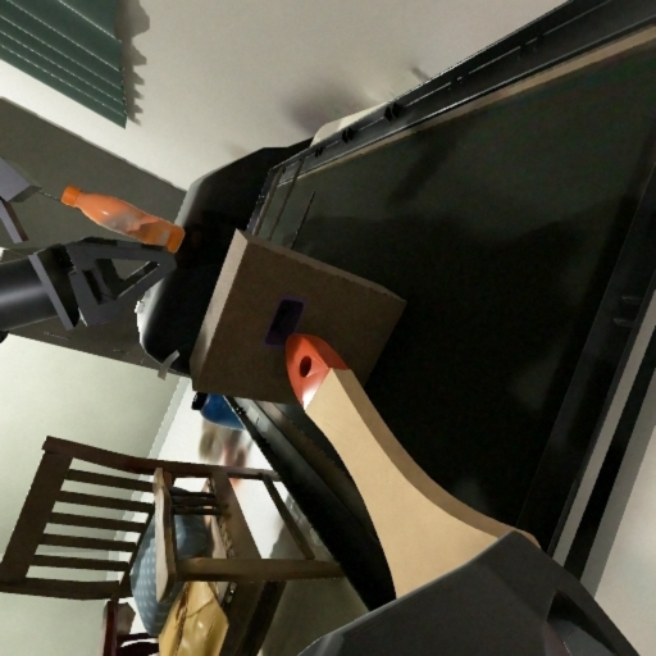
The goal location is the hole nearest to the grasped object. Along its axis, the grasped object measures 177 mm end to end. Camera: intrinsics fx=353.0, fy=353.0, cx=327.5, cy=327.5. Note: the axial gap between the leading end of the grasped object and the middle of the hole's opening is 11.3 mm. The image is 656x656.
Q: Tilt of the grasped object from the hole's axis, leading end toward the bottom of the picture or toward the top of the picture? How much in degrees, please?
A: 9° up
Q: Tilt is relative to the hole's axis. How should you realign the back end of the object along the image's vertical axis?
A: Tilt it up
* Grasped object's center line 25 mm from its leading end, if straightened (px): (313, 366)
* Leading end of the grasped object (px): (294, 338)
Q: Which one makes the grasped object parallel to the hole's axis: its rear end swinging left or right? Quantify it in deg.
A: 3° left
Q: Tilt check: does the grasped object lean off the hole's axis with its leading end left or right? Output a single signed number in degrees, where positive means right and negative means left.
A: -3
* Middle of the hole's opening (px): (284, 323)
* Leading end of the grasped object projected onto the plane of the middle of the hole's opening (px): (287, 327)
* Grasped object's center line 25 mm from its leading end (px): (316, 373)
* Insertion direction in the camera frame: [-0.38, -0.42, 0.82]
